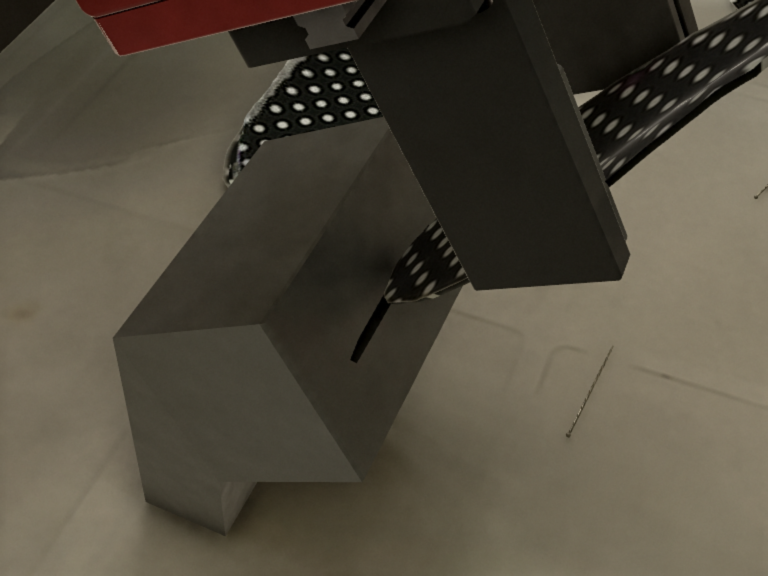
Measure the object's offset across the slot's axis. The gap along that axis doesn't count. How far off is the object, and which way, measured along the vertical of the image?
3.9 mm toward the top
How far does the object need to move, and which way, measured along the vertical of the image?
3.9 mm toward the bottom
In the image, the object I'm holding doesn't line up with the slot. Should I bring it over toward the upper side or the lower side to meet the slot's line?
lower
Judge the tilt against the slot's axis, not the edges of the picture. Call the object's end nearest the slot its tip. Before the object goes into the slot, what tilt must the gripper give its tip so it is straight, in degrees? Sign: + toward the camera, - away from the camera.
+13.6°
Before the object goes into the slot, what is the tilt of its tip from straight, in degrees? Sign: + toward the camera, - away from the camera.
-13.6°
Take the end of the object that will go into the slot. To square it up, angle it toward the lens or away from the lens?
Toward the lens
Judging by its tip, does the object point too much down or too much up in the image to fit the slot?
down
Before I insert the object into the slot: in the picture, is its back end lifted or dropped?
Lifted
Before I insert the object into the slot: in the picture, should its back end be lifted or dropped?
Dropped
